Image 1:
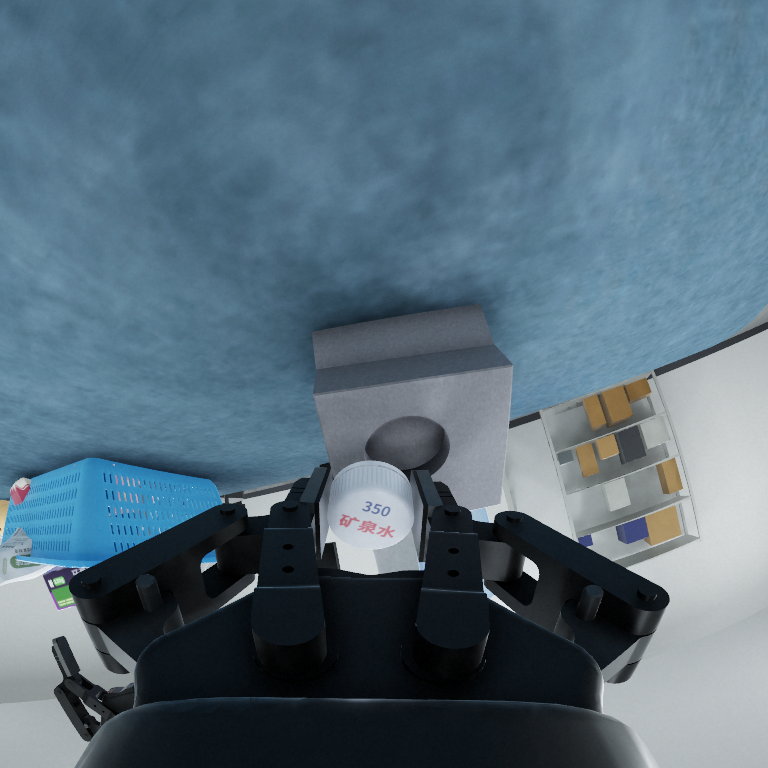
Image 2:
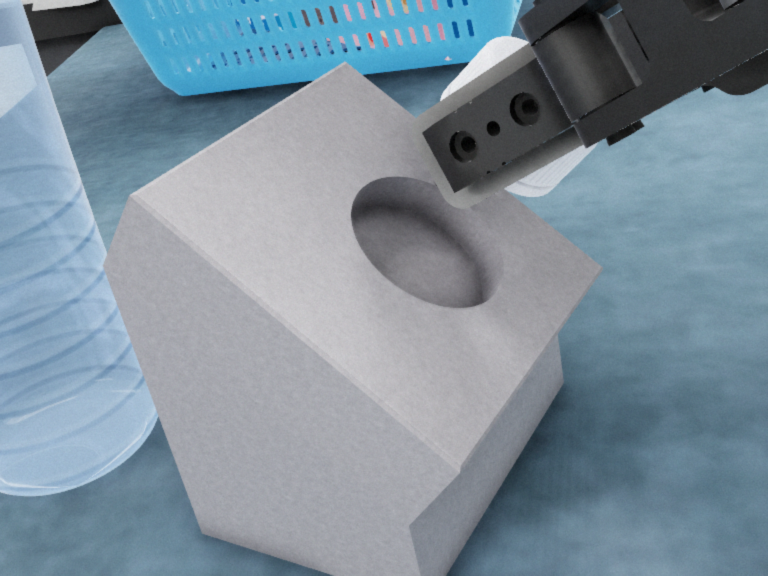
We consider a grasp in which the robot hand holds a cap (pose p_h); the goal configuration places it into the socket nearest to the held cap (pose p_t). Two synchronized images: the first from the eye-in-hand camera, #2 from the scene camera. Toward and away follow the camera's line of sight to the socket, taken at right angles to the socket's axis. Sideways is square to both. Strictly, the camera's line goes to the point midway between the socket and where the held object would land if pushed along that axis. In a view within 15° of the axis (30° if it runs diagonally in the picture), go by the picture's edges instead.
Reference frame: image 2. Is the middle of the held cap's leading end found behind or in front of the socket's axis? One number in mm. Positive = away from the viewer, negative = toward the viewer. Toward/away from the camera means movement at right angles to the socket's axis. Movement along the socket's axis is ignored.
18

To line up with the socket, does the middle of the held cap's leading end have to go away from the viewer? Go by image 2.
No

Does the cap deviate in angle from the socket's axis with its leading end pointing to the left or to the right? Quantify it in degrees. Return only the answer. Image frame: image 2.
Left, 8°

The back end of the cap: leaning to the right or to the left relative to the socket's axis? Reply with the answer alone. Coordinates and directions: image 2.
Right
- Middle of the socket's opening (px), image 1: (407, 452)
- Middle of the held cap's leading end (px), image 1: (371, 493)
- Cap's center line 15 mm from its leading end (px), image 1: (370, 518)
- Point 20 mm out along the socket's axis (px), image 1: (415, 482)
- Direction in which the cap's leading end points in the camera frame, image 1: [-0.02, -0.36, 0.93]
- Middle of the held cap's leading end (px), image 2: (498, 139)
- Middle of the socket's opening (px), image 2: (429, 239)
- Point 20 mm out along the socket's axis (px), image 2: (471, 179)
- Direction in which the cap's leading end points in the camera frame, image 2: [-0.55, 0.55, 0.63]
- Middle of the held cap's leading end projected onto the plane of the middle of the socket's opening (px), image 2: (456, 199)
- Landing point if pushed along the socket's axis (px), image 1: (367, 462)

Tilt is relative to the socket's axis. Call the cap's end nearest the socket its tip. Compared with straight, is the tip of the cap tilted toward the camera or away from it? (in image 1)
The tip is tilted 8° away from the camera.

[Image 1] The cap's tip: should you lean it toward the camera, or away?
toward

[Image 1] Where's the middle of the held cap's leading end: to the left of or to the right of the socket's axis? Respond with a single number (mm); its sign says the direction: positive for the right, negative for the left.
-18

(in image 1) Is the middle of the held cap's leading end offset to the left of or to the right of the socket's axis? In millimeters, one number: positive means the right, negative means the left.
-18

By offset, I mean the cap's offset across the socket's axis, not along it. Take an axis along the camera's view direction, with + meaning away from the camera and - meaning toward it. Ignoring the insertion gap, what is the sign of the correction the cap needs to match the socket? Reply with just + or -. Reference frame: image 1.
-

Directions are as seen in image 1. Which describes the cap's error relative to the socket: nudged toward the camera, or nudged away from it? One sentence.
It's nudged away from the camera.
